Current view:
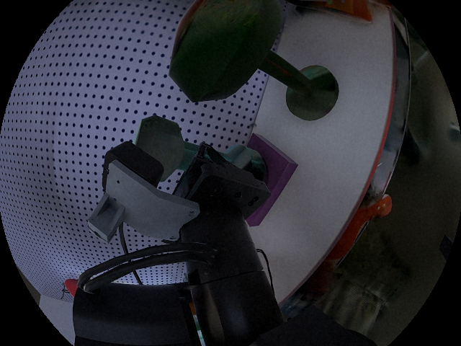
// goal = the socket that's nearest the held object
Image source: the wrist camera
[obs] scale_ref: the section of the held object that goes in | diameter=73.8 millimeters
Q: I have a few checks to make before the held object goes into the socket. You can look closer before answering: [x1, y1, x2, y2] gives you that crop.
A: [110, 80, 310, 280]
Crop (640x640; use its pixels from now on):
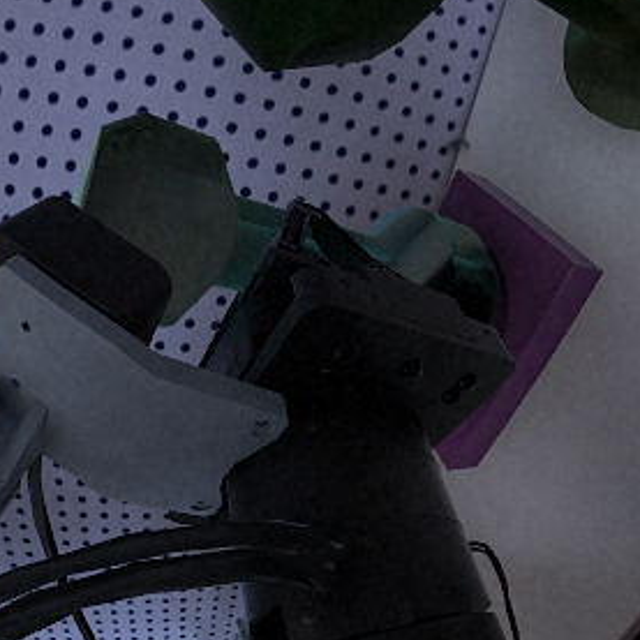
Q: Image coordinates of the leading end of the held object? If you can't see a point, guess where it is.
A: [450, 297]
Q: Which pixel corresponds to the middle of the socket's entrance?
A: [456, 310]
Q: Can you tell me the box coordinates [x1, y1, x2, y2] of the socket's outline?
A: [415, 238, 508, 383]
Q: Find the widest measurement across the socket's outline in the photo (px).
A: 146
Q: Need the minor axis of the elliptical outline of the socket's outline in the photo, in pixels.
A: 92
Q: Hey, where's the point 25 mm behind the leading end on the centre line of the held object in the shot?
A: [416, 288]
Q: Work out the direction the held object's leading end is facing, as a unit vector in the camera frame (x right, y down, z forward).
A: [0.75, 0.17, 0.64]
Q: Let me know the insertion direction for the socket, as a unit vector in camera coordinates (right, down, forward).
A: [0.85, 0.10, 0.52]
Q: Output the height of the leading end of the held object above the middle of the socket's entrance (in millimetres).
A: 6
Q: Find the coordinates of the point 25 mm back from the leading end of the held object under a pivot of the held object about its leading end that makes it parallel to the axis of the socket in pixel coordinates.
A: [411, 292]
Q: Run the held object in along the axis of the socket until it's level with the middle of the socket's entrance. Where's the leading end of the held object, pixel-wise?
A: [458, 298]
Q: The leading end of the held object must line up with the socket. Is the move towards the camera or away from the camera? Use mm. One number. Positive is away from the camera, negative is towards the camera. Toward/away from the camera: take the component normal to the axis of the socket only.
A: 0
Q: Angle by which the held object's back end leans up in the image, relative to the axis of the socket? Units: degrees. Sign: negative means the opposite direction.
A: 5
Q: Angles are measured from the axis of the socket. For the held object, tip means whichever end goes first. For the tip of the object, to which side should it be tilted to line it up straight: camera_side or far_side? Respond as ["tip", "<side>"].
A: ["tip", "camera_side"]
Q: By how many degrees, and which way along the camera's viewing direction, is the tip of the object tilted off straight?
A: 9° away from the camera
